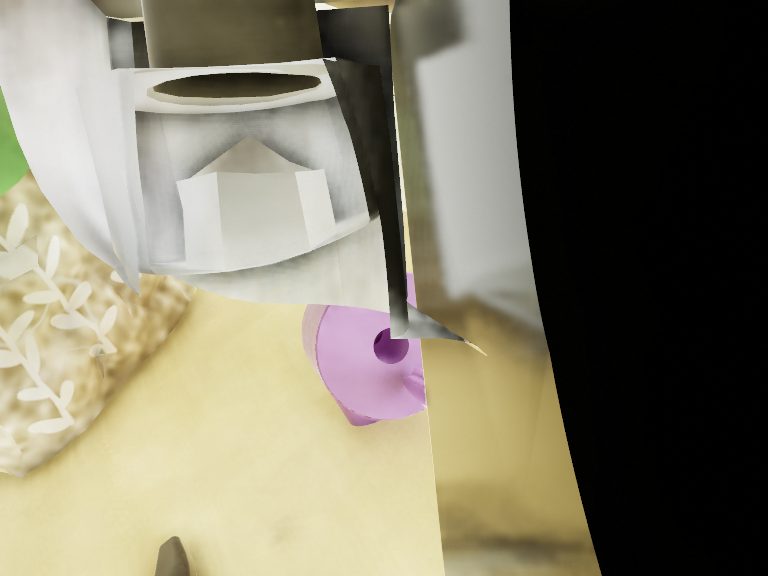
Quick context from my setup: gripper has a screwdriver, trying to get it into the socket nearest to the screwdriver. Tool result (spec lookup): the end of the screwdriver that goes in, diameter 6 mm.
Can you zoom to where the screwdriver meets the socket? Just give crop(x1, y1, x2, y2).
crop(320, 280, 480, 440)
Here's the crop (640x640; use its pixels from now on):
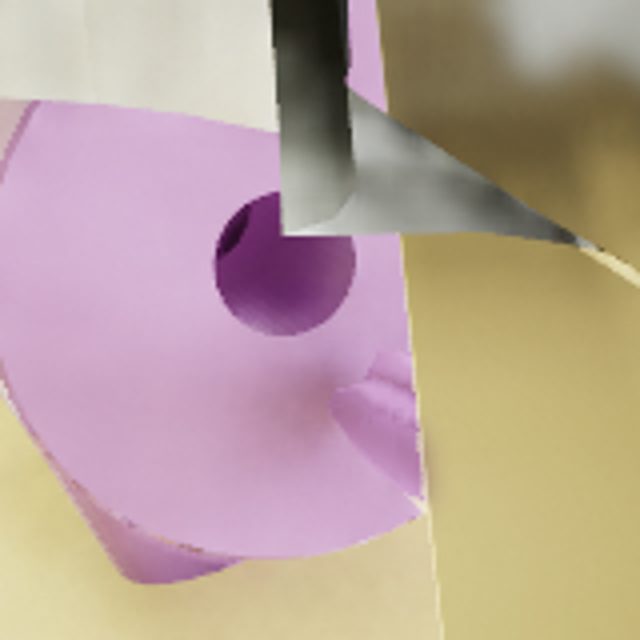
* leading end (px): [371, 396]
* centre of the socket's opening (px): [285, 263]
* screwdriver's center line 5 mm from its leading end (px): [386, 406]
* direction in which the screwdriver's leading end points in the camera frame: [-0.12, 0.02, 0.99]
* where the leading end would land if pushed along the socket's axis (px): [361, 388]

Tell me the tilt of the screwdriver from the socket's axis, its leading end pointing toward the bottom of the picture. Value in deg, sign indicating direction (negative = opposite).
+5

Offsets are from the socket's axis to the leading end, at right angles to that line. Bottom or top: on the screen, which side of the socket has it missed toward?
bottom

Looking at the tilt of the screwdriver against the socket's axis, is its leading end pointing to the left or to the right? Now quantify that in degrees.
6° right

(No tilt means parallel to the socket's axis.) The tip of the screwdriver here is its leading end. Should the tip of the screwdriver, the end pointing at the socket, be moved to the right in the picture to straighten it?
No
